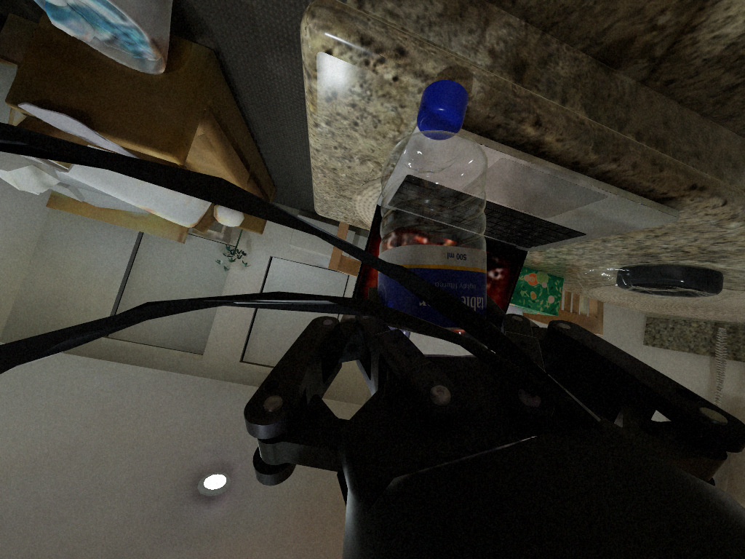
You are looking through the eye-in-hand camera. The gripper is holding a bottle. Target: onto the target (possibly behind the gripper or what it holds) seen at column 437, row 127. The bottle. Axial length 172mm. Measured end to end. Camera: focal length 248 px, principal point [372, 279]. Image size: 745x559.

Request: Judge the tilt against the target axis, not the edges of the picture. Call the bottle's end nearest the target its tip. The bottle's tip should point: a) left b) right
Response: b
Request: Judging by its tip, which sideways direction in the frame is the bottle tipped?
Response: Left
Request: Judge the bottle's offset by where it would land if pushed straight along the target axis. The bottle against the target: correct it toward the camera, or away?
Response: away
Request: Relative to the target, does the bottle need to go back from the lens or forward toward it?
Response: Back from the lens, 3.0 mm.
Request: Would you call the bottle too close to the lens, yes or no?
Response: Yes
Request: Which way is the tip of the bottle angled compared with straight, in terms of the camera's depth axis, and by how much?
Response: Toward the camera, 2°
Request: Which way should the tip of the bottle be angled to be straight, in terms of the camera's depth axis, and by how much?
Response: Away from the camera, 2°
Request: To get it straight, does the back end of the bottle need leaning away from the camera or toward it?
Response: Toward the camera
